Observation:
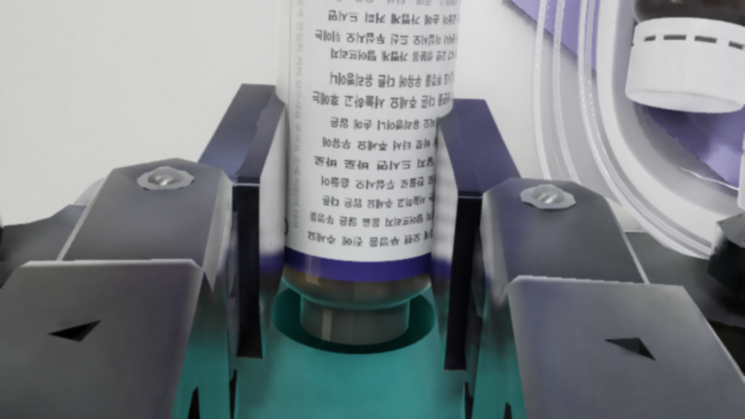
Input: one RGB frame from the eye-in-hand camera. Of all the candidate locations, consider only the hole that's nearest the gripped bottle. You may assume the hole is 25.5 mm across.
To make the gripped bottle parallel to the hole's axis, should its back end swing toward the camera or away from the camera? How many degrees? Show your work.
If it were straight, the gripped bottle would be seen about 61° from end-on
It's seen about 66° from end-on
Its back end leans 66 - 61 = 5° away from the camera, so its leading end points toward the camera
So: 5 degrees toward
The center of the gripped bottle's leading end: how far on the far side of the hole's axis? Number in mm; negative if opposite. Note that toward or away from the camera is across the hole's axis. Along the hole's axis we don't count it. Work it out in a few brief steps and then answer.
Leading end at [354, 321], hole at [353, 311]
Gap along the axis ≈ 0.9 mm
Pushed straight in, it lands at [354, 326]
Its miss has a component of 15.3 px toward the camera
Scale that way ≈ 3.16 px/mm
Offset = 15.3 / 3.16 = 4.8 mm
So: -4.8
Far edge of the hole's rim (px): [354, 275]
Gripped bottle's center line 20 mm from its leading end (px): [360, 191]
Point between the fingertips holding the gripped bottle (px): [362, 157]
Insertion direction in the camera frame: [-0.05, 0.94, 0.35]
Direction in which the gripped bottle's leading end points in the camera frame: [-0.05, 0.96, 0.27]
